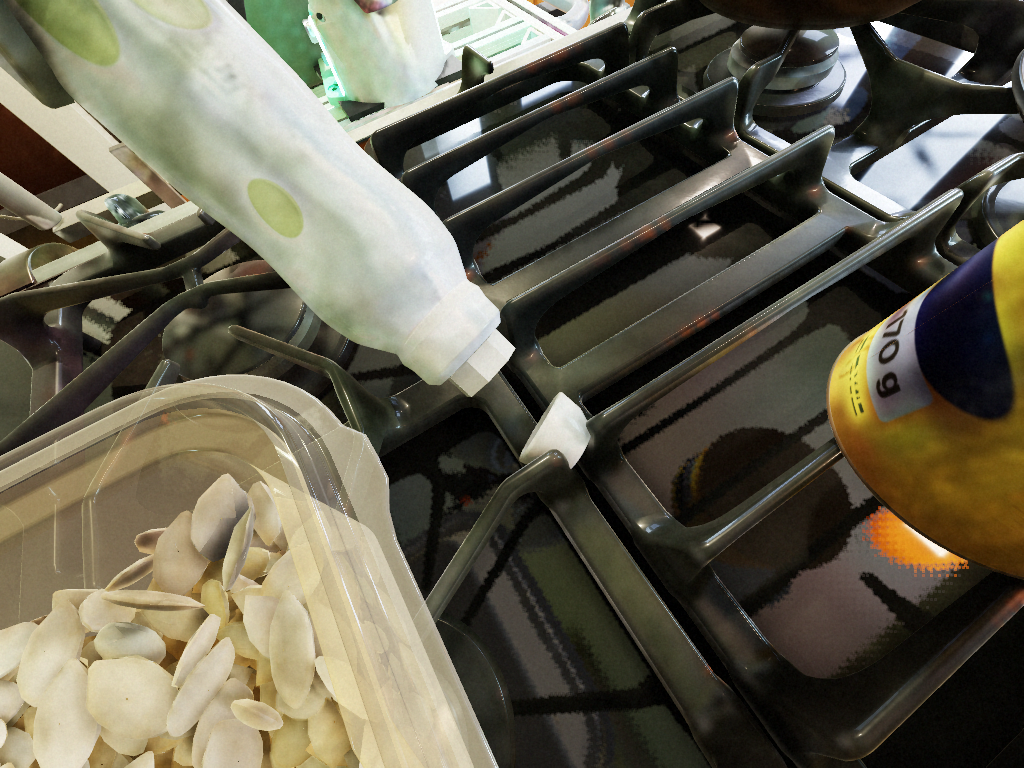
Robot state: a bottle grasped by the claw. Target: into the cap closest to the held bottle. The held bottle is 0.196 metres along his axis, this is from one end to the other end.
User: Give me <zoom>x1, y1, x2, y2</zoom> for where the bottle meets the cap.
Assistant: <zoom>240, 190, 620, 570</zoom>
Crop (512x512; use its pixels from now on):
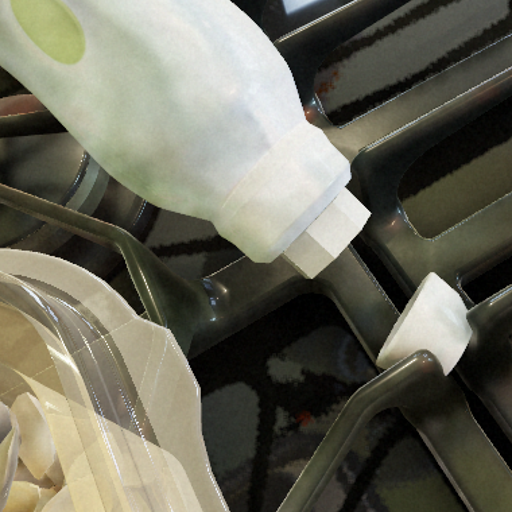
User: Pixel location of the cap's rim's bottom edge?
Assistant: [378, 357]
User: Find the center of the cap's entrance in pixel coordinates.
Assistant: [402, 317]
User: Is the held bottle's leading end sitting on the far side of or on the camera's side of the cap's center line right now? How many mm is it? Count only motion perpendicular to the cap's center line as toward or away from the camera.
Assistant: Can't tell exactly from this view: somewhere between 22.0 mm to the camera's side and 3.0 mm to the far side. A closer look or another angle would help.
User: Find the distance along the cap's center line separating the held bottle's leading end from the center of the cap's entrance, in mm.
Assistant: 26.2 mm
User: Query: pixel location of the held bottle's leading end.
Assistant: [338, 246]
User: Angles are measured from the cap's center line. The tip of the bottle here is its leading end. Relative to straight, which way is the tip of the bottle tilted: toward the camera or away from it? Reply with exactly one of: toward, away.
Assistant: away
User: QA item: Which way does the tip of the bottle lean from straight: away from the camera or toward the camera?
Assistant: The tip leans 15° away from the camera.
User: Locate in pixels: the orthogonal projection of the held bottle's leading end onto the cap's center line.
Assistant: [327, 271]
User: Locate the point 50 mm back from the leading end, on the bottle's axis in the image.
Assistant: [199, 115]
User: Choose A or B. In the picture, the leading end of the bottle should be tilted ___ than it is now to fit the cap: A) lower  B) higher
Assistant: B
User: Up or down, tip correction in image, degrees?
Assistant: Up 12°
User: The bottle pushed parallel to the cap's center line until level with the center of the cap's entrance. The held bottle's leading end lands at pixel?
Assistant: [418, 295]
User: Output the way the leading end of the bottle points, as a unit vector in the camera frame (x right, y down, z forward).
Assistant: [0.71, 0.68, 0.19]
